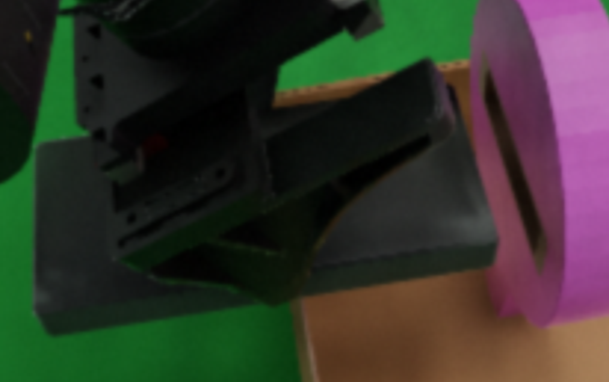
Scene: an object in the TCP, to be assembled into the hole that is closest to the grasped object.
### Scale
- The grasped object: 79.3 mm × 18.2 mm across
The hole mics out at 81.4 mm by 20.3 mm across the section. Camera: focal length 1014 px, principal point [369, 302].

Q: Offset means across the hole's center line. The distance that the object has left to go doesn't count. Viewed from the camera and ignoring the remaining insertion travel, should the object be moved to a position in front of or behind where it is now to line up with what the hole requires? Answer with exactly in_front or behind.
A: behind
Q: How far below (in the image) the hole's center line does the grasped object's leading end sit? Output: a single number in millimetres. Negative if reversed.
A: 2.5
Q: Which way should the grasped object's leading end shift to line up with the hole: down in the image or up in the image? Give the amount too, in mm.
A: up, 2.5 mm
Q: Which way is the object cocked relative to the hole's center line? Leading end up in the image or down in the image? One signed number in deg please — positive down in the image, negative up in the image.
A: 1
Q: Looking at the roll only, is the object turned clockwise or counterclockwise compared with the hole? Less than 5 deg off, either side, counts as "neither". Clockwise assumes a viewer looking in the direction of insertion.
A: neither
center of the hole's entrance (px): [510, 158]
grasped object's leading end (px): [475, 170]
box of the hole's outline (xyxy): [483, 64, 541, 258]
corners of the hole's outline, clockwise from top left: [487, 64], [541, 227], [534, 258], [483, 99]
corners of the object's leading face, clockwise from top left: [454, 80], [501, 238], [497, 267], [452, 112]
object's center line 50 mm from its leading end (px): [343, 190]
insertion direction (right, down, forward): [0.98, -0.17, 0.07]
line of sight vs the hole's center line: 77 deg
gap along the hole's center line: 17.4 mm
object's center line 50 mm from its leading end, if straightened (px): [343, 191]
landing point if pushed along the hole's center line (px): [520, 163]
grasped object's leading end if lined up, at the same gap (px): [466, 165]
